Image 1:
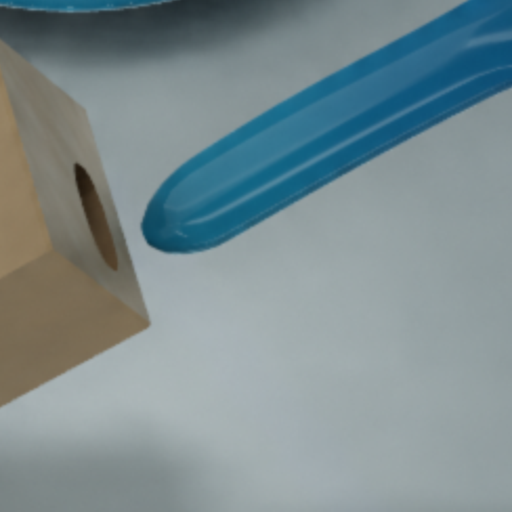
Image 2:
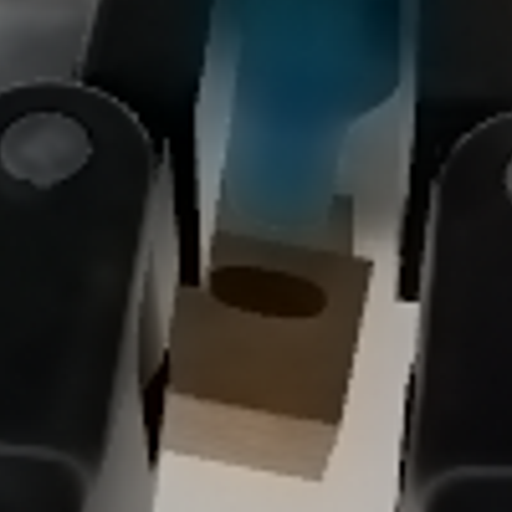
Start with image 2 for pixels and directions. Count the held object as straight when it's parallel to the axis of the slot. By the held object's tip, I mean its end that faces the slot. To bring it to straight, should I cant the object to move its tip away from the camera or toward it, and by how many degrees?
Tip toward the camera, 3°
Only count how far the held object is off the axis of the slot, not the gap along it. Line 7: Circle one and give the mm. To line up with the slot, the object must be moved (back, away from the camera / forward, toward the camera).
Forward, toward the camera, 9 mm
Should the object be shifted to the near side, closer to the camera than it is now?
Yes
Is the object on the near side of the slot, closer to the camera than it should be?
No
